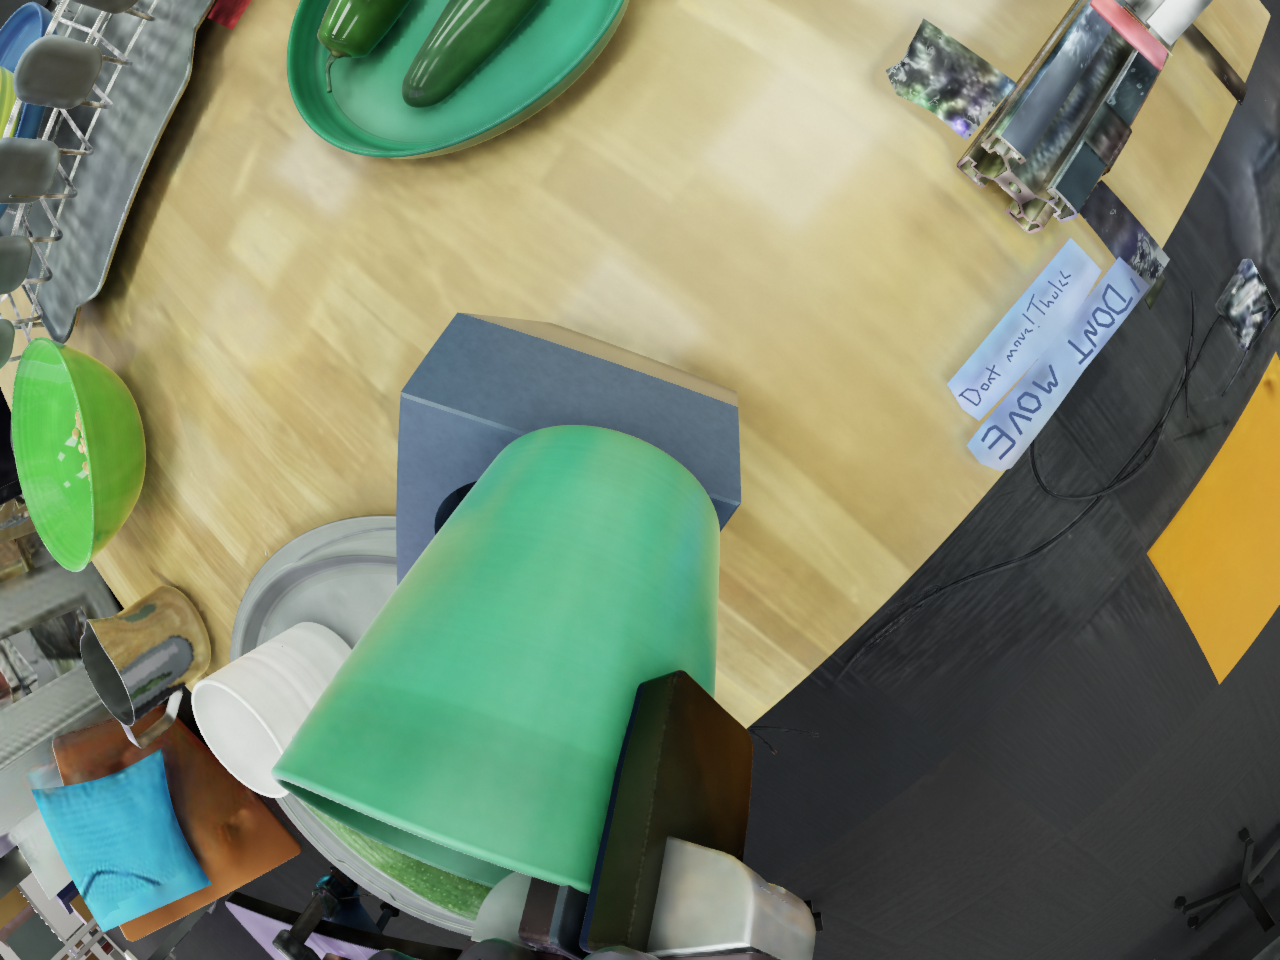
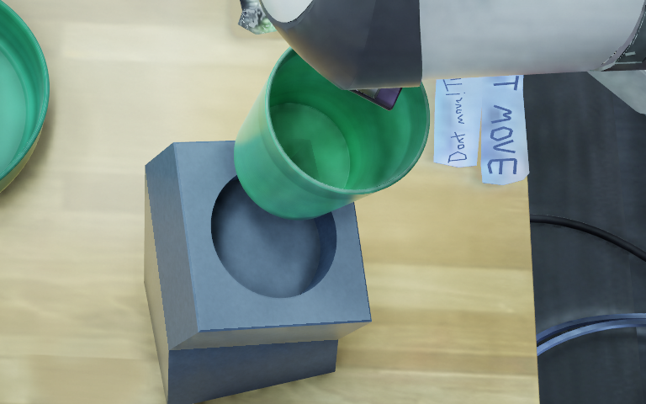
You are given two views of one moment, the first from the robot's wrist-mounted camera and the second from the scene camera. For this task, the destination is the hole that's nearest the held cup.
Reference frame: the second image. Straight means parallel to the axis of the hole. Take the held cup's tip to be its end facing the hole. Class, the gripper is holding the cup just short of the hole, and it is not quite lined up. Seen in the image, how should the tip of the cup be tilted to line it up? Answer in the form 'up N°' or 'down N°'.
down 1.6°

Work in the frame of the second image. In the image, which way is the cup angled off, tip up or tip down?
Tip up

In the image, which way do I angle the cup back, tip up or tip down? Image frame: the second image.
Tip down

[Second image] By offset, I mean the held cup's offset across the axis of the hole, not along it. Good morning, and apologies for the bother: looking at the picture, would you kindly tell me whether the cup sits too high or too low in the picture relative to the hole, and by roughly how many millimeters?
Too high, by 32.9 mm

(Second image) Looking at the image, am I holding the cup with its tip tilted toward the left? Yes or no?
No

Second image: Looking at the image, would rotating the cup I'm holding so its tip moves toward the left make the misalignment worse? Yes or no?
No

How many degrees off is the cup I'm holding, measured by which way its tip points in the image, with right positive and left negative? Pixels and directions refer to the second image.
6.1°

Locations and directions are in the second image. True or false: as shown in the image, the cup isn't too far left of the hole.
True
